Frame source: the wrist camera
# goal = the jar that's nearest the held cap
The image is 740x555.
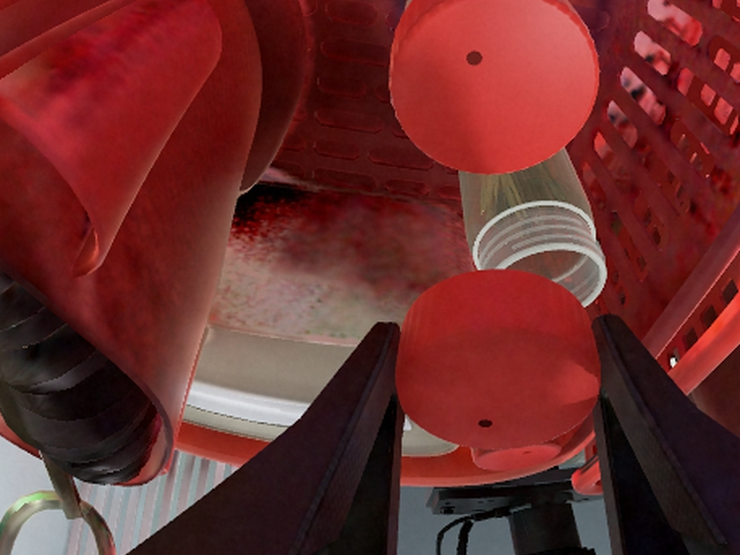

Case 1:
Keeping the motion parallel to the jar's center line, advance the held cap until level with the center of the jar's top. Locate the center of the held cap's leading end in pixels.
(485, 272)

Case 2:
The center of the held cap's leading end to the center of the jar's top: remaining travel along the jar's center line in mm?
21.7 mm

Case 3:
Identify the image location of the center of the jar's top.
(546, 289)

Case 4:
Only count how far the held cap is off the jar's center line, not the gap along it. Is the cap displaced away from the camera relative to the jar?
No

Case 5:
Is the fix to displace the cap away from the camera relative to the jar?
Yes

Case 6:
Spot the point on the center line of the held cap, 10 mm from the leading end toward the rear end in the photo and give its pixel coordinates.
(498, 375)

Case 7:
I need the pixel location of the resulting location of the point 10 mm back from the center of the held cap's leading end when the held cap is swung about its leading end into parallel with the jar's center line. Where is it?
(503, 380)

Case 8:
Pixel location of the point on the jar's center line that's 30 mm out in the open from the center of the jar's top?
(572, 383)

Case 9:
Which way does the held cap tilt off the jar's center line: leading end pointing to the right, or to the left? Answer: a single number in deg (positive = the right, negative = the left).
4

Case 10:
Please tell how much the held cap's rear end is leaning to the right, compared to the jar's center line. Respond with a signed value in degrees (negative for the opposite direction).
-4

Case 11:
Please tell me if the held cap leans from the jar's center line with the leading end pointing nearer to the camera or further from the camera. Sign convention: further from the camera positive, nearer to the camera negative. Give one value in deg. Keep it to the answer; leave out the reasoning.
14

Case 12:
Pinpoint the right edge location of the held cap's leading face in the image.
(592, 326)

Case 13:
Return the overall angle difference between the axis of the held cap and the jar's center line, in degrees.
14
